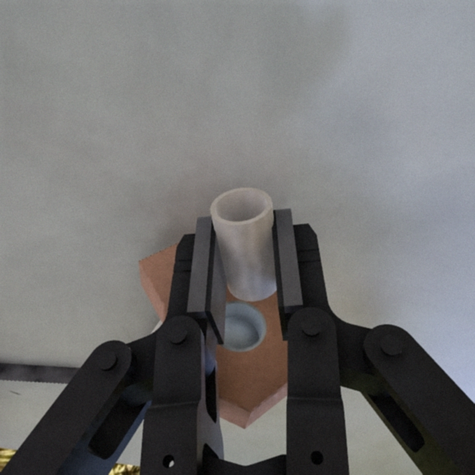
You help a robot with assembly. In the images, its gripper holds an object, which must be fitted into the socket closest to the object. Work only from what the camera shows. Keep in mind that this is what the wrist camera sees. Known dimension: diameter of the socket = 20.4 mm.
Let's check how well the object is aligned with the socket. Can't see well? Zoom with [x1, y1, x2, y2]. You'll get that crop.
[130, 170, 340, 380]
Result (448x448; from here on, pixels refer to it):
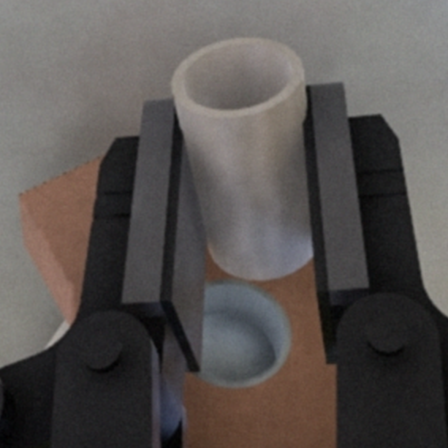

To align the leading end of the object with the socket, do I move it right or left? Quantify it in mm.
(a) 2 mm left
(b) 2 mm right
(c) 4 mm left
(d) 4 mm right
a

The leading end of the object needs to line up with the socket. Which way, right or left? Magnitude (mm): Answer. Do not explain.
left, 2 mm

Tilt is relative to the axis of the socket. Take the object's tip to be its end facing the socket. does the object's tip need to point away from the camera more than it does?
yes

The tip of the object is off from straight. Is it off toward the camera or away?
toward

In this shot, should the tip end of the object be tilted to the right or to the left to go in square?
It should be tilted to the left.

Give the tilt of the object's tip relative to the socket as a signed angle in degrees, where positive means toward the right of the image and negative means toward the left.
+16°

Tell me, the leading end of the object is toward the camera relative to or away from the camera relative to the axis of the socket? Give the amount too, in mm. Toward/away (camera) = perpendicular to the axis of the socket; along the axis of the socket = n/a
away, 4 mm

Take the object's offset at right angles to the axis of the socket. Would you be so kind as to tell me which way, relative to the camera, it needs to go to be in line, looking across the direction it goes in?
Toward the camera
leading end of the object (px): (264, 236)
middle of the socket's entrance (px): (230, 331)
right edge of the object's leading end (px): (320, 239)
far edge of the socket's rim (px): (241, 285)
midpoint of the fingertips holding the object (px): (251, 160)
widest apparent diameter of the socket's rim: 110 px
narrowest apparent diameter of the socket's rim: 96 px
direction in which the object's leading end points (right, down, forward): [0.14, 0.75, 0.64]
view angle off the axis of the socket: 30 degrees
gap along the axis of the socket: 26 mm
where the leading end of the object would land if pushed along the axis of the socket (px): (245, 315)
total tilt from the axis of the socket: 16 degrees
